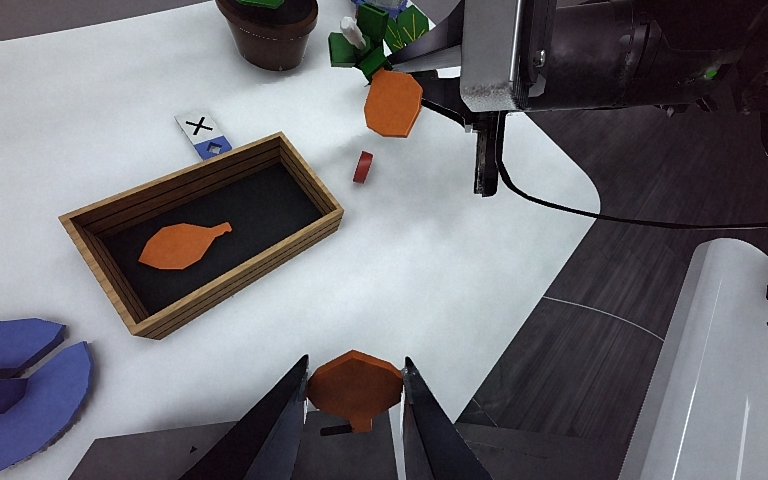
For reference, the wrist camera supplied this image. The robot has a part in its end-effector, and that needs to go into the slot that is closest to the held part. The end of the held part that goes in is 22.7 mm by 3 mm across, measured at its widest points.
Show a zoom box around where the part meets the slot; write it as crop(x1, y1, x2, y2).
crop(250, 230, 500, 480)
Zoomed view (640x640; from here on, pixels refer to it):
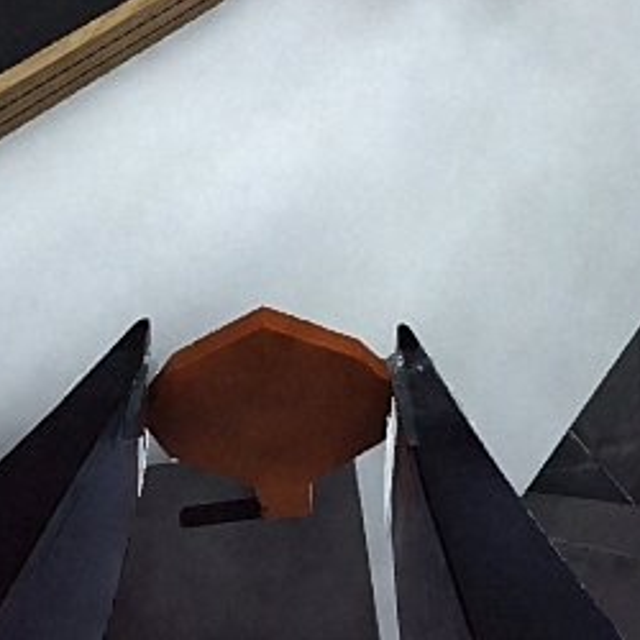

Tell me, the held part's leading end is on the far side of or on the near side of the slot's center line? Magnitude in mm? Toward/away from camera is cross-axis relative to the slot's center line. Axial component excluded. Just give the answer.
Near side, 12.4 mm

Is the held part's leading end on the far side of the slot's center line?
No

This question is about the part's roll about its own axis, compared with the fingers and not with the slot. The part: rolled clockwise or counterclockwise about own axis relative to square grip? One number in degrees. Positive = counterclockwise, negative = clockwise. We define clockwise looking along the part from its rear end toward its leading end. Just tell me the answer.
4

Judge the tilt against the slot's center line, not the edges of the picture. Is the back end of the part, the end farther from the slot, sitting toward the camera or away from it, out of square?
Toward the camera

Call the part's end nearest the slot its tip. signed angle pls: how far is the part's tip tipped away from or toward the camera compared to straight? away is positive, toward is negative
+10°

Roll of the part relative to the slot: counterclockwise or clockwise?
Clockwise

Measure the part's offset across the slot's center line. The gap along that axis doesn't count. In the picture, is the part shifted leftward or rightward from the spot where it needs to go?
It's shifted rightward.

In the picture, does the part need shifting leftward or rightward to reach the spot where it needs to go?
It needs shifting leftward.

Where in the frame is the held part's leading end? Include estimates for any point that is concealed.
[286, 507]

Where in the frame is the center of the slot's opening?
[244, 509]

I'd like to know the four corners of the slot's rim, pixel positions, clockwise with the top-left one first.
[180, 507], [307, 490], [308, 511], [179, 529]

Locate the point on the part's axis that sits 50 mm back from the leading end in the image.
[266, 350]

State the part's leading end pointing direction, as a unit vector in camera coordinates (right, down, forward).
[0.00, 0.77, 0.64]

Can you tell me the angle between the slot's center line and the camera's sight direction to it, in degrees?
29°

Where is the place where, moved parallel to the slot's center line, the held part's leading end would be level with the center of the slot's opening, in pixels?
[292, 575]
